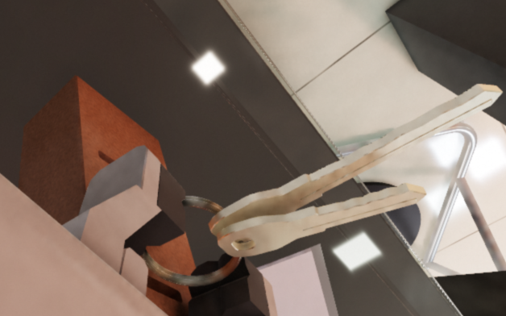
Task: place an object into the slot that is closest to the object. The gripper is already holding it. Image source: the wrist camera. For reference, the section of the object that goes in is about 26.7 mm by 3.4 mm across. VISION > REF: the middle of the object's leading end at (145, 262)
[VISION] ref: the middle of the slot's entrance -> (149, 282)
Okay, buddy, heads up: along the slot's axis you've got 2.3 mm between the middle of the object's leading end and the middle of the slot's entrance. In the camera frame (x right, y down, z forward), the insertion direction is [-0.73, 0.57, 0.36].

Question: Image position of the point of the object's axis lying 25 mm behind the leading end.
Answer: (230, 224)
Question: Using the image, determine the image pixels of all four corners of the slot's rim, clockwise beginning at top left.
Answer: (110, 257), (180, 291), (183, 303), (112, 270)
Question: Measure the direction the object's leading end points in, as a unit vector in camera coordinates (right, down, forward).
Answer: [-0.82, 0.43, 0.39]
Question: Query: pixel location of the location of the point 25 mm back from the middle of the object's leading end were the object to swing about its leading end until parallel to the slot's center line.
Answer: (221, 209)
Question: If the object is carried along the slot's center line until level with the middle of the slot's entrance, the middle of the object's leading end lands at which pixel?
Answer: (139, 266)
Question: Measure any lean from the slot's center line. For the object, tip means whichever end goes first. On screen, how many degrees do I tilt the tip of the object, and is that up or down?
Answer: 9°, down
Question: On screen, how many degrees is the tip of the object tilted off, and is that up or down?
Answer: 9°, up
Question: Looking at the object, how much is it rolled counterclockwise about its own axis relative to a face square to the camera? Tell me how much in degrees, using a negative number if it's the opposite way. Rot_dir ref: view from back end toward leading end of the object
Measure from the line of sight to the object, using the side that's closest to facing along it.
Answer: 32
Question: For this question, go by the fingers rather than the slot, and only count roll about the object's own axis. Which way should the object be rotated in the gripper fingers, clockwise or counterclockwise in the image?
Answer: Counterclockwise
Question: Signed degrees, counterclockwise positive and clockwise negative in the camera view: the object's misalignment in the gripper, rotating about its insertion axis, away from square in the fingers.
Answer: -9°
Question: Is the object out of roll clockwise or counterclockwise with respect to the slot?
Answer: clockwise
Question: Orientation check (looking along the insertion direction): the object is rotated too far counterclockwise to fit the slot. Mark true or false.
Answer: False
